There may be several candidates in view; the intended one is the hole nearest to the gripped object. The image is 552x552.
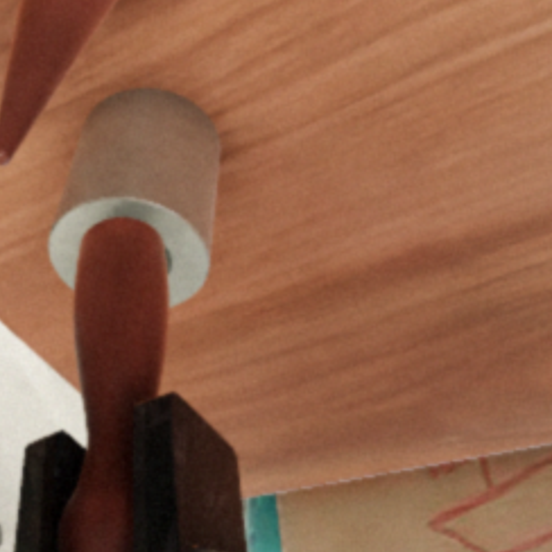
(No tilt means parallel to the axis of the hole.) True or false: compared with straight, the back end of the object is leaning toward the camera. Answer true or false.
true
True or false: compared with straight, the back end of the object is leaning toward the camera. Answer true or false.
true
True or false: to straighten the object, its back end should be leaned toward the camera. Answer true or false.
false
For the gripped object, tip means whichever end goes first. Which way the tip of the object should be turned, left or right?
It should be turned to the right.
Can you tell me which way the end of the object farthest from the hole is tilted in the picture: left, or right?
Right
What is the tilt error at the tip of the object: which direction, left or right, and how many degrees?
Left, 7.7°
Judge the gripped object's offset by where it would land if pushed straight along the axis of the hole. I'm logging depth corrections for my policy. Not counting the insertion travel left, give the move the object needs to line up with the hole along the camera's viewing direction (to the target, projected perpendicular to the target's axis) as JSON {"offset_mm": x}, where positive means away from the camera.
{"offset_mm": 12}
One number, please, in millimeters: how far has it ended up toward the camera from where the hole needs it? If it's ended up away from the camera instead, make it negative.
+12 mm
